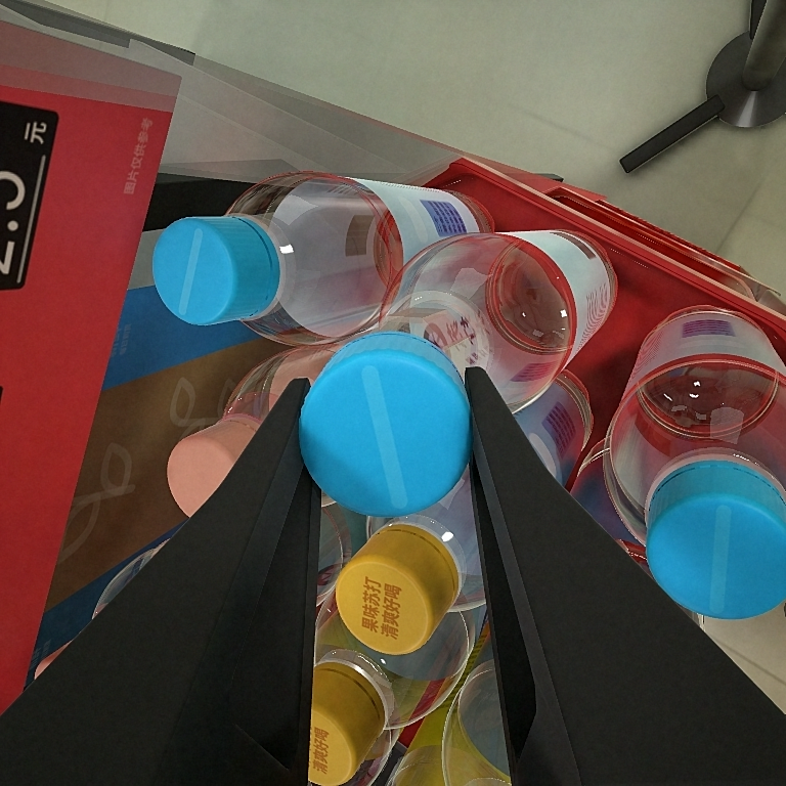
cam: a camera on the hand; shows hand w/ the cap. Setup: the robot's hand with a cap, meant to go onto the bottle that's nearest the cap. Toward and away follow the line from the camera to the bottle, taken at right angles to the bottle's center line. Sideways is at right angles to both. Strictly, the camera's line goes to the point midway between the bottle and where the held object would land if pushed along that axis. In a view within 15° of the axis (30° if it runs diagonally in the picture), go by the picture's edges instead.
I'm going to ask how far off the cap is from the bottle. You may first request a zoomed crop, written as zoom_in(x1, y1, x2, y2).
zoom_in(240, 220, 600, 580)
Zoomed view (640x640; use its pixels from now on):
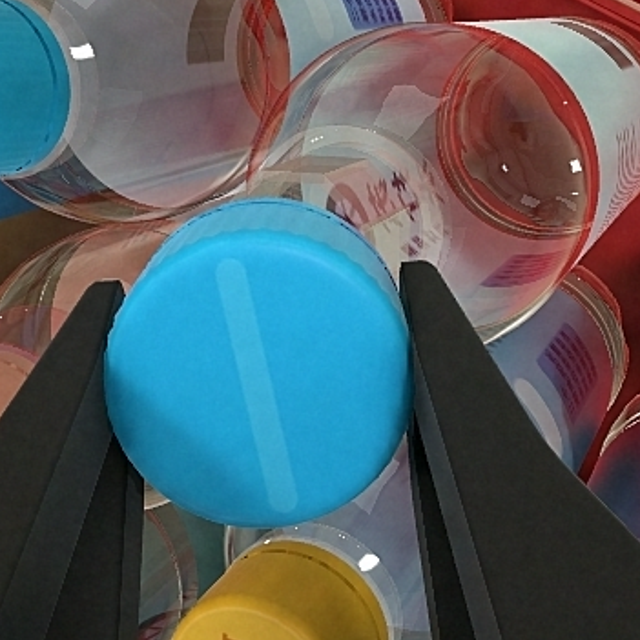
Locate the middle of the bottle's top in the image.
[290, 254]
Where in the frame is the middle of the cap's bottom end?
[267, 332]
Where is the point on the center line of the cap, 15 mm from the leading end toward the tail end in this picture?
[260, 371]
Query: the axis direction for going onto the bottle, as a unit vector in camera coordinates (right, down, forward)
[0.41, -0.24, 0.88]
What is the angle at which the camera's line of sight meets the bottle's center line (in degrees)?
26 degrees
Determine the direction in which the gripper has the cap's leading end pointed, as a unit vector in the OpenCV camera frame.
[0.04, -0.23, 0.97]
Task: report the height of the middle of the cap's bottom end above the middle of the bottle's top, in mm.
31.1 mm
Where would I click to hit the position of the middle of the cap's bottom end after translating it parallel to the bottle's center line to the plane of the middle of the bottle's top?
[365, 273]
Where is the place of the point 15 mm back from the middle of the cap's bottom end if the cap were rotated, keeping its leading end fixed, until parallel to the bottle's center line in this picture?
[202, 372]
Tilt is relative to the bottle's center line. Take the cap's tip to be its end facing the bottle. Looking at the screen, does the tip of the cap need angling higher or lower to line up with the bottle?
Lower
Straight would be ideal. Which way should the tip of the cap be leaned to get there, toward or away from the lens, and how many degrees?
Toward the lens, 20°
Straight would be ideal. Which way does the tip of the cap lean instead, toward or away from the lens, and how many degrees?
Away from the lens, 20°
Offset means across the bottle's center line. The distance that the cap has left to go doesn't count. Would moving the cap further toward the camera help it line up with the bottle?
No
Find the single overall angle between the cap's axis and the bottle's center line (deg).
22 degrees
